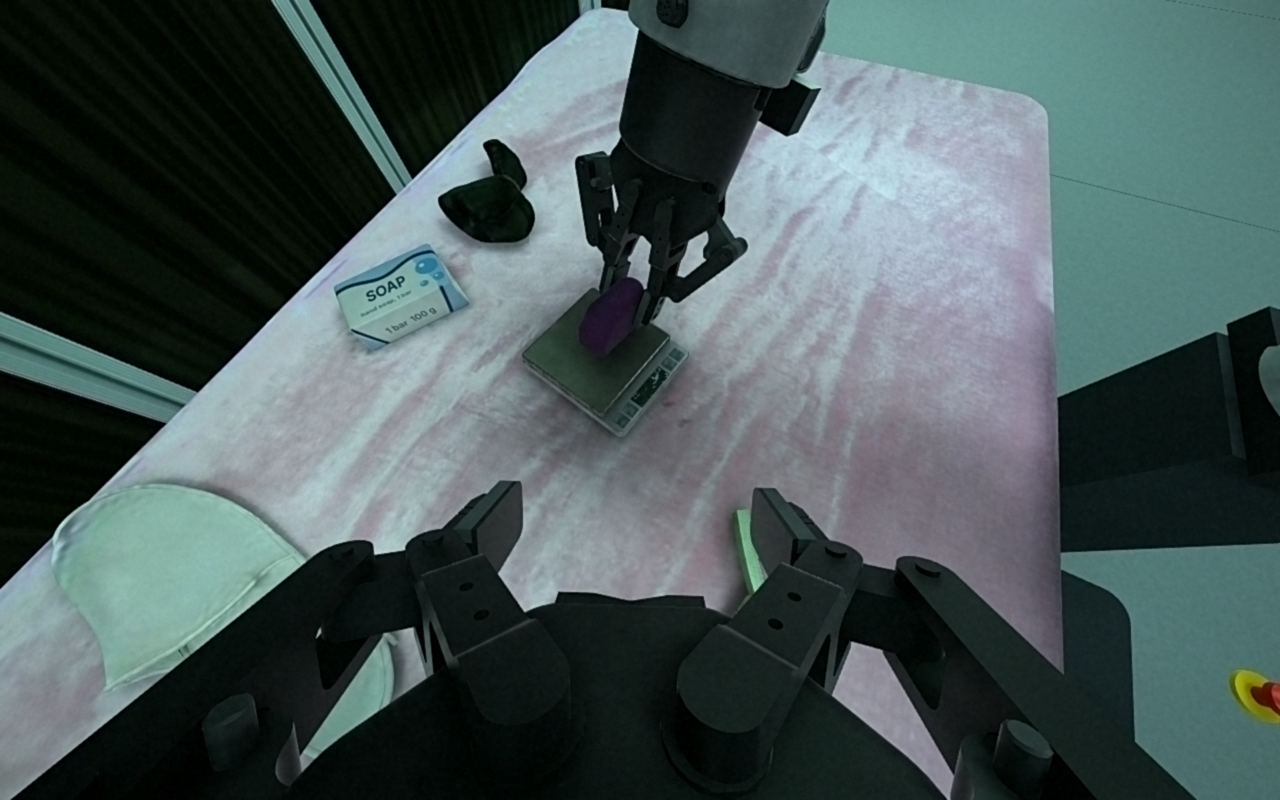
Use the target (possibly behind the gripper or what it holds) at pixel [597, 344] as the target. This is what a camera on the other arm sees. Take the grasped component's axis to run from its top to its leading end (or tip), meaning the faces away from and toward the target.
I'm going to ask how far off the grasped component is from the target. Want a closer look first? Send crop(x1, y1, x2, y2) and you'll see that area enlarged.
crop(480, 220, 760, 500)
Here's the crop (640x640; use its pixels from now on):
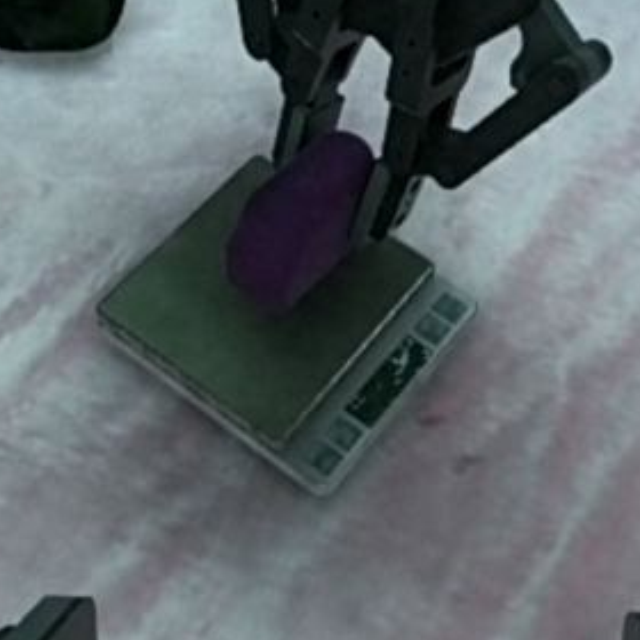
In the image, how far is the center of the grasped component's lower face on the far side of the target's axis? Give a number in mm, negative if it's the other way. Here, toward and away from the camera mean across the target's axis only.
5.6
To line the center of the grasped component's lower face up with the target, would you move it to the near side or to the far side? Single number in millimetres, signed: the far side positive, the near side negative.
-5.6
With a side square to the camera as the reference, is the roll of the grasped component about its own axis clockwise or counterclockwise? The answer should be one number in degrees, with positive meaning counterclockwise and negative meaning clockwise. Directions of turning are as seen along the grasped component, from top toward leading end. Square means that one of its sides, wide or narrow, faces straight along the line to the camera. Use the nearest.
-34
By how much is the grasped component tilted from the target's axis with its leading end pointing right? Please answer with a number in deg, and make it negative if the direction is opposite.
-8
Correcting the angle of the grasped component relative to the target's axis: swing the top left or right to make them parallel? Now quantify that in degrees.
left, 8°
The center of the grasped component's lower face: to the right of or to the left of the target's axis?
right
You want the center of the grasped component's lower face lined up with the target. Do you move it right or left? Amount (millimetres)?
left, 16.1 mm
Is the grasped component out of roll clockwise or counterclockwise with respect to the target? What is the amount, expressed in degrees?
clockwise, 1°
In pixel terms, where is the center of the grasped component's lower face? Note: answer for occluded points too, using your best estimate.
(304, 245)
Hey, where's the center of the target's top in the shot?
(267, 285)
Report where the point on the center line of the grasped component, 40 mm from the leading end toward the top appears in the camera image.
(313, 173)
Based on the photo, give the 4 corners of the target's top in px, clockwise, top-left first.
(89, 308), (257, 147), (441, 263), (279, 448)
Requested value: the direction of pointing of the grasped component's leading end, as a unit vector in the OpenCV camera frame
[-0.14, 0.44, 0.89]
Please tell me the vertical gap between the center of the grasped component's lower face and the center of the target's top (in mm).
14.7 mm
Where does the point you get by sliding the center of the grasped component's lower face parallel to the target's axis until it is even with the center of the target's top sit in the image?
(306, 267)
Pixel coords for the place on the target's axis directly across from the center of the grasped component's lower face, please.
(263, 263)
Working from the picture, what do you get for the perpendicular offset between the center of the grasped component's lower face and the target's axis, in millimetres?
17.1 mm
